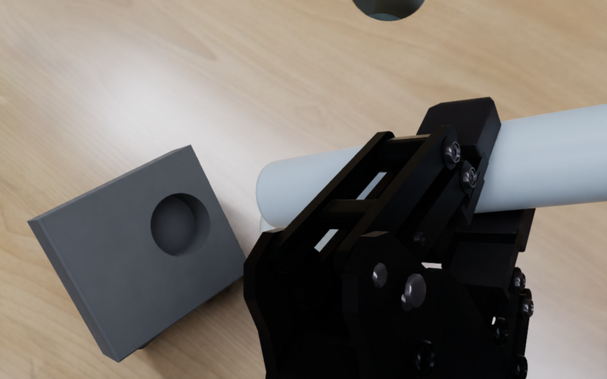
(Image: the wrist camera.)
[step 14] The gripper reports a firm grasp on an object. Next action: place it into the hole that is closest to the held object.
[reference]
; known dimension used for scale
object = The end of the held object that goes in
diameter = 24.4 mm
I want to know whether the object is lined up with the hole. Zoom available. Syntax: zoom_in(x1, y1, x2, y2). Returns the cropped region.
zoom_in(140, 50, 410, 320)
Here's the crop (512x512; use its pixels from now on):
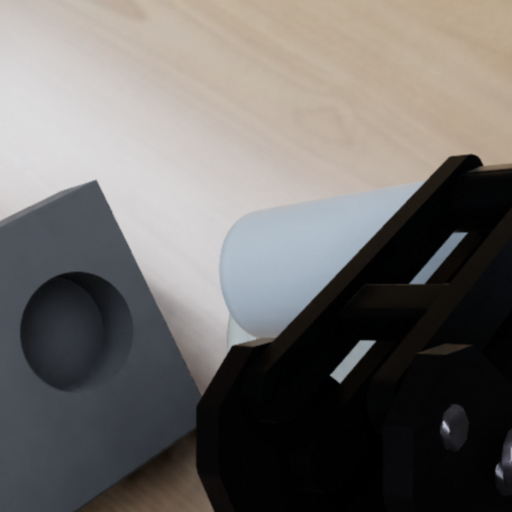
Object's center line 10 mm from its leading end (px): (301, 270)
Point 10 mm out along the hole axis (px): (95, 331)
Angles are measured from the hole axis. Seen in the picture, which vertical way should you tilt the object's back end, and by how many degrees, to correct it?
Down, 1.5°
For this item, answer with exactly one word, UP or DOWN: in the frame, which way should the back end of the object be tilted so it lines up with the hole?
DOWN
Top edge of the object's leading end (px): (252, 212)
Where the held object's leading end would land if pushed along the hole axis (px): (75, 296)
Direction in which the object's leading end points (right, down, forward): [-0.80, 0.11, 0.59]
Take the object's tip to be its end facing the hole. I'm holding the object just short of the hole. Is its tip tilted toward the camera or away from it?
Toward the camera.
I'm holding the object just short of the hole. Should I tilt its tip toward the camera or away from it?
Away from the camera.
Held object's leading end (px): (259, 276)
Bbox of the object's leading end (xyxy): [215, 212, 298, 341]
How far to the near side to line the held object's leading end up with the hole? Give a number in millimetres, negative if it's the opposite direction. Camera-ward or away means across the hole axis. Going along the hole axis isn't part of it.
0
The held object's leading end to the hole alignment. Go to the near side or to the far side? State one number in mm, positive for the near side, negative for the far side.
0
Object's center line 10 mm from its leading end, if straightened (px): (289, 272)
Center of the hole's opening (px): (78, 331)
